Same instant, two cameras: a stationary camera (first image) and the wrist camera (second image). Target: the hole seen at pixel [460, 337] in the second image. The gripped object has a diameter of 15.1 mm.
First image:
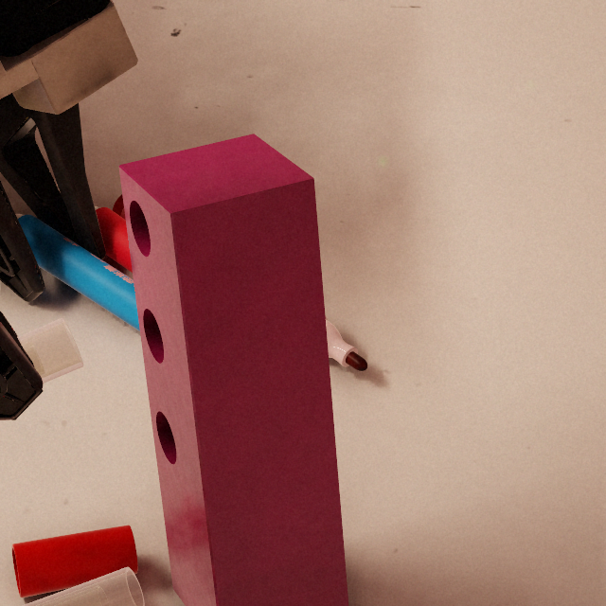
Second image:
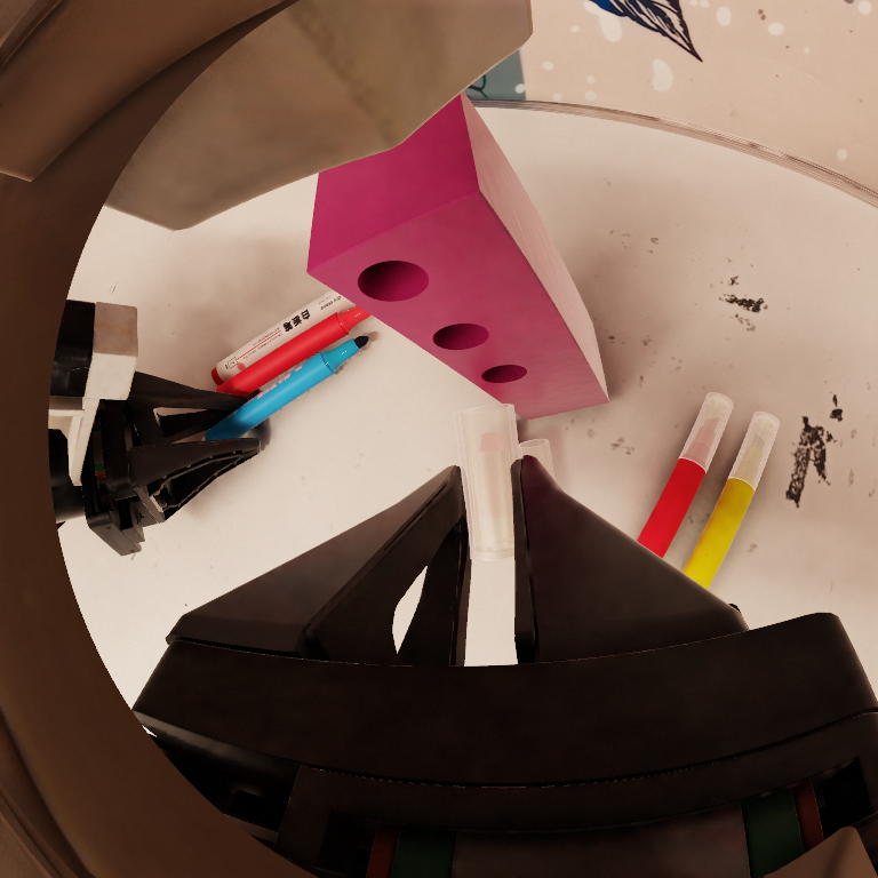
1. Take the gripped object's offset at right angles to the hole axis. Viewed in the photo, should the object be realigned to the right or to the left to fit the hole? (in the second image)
Left
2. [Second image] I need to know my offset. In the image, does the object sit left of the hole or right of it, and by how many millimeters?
Right of it, 4.0 mm
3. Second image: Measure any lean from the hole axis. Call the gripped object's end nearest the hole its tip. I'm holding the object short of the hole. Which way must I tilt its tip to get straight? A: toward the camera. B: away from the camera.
B
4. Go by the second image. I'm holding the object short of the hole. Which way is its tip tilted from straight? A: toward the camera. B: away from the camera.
A
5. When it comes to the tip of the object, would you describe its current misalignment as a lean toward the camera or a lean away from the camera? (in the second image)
Toward
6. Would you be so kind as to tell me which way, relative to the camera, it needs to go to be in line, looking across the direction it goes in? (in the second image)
Away from the camera
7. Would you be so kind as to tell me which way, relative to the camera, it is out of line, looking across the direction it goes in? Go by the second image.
Toward the camera
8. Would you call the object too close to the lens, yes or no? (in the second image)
Yes
